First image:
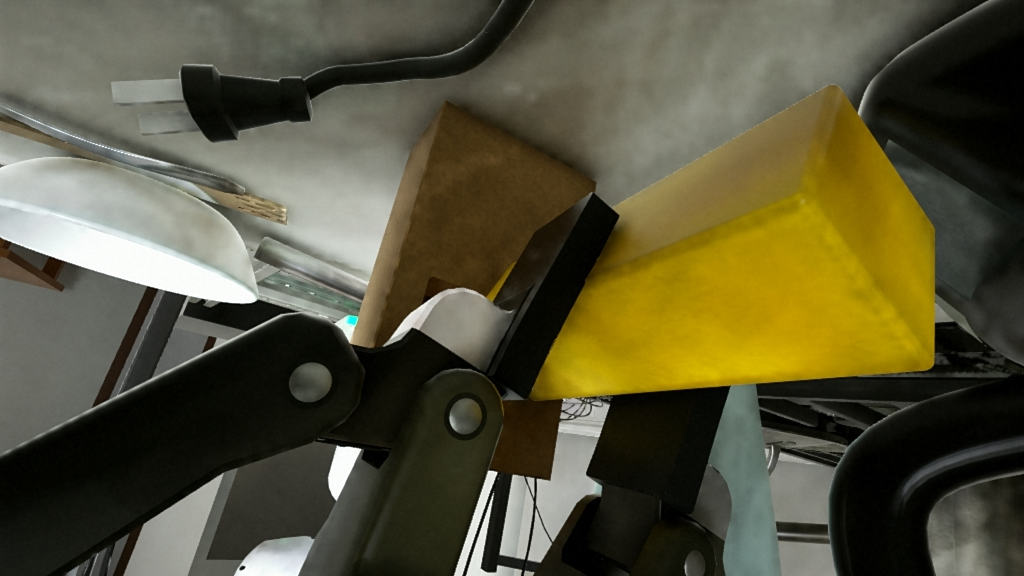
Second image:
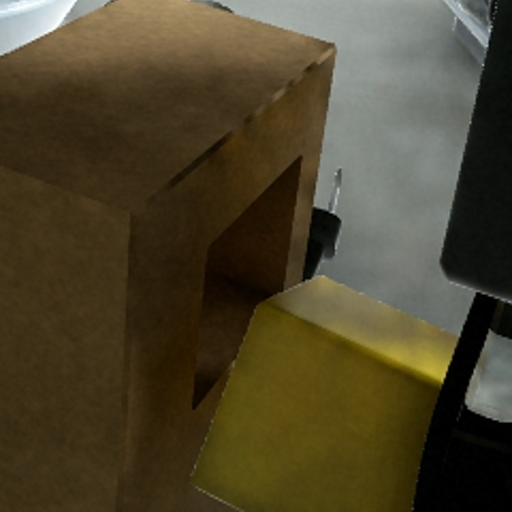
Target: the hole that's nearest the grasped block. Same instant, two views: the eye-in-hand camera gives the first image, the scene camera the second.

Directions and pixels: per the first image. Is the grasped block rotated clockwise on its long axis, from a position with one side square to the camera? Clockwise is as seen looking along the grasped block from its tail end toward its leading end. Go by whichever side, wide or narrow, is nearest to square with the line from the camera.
no
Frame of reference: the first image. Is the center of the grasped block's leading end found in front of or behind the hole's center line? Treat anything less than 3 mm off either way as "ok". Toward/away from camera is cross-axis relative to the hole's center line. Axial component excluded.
behind
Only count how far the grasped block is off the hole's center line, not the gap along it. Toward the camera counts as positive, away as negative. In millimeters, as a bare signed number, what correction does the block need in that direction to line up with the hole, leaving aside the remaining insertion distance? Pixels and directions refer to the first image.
12.8
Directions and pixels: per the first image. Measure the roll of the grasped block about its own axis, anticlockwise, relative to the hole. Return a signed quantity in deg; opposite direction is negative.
-25
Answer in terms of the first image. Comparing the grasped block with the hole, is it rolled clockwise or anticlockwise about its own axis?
clockwise
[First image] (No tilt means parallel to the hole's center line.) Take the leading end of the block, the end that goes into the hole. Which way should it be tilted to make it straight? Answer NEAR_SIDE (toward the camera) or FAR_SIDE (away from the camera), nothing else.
FAR_SIDE
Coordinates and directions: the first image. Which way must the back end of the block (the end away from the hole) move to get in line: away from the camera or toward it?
Toward it
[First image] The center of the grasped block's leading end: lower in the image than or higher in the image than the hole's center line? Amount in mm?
higher, 0.9 mm
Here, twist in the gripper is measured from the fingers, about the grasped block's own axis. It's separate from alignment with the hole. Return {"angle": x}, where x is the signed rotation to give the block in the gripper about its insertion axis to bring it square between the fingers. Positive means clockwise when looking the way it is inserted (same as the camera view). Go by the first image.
{"angle": -6}
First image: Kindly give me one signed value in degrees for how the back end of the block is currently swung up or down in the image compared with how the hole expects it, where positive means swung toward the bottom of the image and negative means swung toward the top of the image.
-4°
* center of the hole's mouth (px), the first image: (468, 344)
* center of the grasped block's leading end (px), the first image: (522, 330)
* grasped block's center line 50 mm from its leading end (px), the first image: (669, 283)
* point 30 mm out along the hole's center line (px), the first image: (526, 333)
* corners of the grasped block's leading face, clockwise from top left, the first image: (510, 262), (576, 328), (533, 403), (457, 333)
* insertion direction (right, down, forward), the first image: [-0.49, 0.19, 0.85]
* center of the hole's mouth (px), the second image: (249, 277)
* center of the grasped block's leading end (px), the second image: (257, 369)
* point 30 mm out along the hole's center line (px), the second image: (431, 344)
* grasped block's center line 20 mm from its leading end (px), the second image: (381, 428)
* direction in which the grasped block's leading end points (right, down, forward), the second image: [-0.91, -0.37, 0.21]
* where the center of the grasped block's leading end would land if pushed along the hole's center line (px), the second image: (210, 351)
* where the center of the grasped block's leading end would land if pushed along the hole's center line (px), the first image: (508, 333)
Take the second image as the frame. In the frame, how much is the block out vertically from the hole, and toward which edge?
12.2 mm, toward the bottom edge
